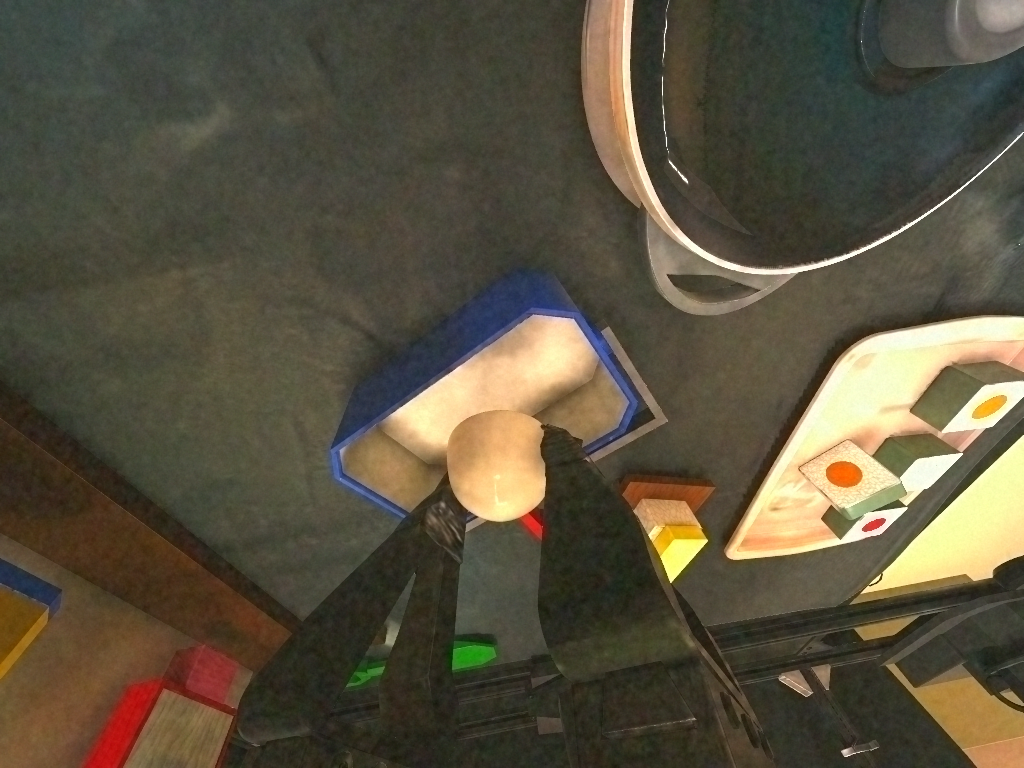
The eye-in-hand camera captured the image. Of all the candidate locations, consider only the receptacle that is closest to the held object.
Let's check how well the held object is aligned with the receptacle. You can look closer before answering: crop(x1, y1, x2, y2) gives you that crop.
crop(250, 110, 770, 630)
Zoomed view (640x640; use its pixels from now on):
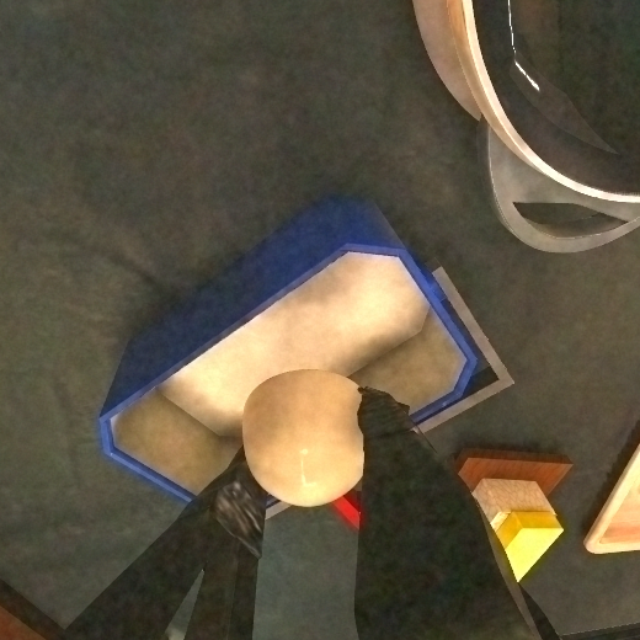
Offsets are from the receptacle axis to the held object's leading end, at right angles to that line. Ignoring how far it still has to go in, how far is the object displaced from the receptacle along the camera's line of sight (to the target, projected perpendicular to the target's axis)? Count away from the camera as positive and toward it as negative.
-10 mm
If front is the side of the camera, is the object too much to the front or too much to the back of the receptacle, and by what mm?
Too much to the front, 10 mm.
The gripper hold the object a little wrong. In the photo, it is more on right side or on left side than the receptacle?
Right side
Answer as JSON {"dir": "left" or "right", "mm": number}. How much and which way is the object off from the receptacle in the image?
{"dir": "right", "mm": 6}
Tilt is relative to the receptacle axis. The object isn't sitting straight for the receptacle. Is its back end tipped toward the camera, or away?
Away
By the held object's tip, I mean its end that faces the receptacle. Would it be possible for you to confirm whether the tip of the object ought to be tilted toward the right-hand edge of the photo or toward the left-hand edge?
It ought to be tilted toward the left-hand edge.
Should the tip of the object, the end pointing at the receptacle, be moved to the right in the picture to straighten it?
No
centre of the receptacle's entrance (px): (289, 407)
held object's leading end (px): (307, 411)
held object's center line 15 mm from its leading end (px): (308, 453)
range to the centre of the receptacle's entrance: 15.5 cm
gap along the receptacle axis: 13 mm
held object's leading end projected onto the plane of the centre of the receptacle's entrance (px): (303, 384)
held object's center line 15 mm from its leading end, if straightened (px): (313, 450)
